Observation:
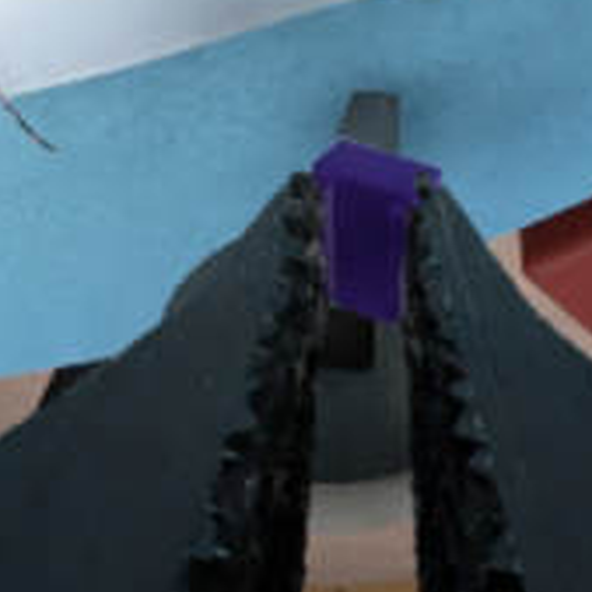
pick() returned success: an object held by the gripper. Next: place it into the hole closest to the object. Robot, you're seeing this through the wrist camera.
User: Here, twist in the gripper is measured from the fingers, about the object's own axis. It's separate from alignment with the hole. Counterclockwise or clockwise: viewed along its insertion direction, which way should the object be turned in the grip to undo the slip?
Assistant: It should be turned counterclockwise in the grip.
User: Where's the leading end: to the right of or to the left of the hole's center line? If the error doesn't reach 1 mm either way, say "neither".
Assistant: right
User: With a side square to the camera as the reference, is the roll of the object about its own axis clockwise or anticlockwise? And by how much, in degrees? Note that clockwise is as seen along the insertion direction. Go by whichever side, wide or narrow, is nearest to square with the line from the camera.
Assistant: clockwise, 27°
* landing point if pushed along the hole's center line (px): (374, 350)
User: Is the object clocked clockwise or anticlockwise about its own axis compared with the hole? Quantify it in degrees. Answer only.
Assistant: clockwise, 21°
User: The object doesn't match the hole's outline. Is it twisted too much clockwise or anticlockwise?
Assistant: clockwise
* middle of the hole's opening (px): (328, 336)
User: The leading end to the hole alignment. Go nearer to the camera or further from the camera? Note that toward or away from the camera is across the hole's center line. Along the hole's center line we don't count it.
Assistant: further
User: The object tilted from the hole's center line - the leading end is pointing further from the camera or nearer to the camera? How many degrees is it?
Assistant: nearer, 5°
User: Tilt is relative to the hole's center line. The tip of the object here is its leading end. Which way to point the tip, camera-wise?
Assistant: Away from the camera.
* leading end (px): (374, 300)
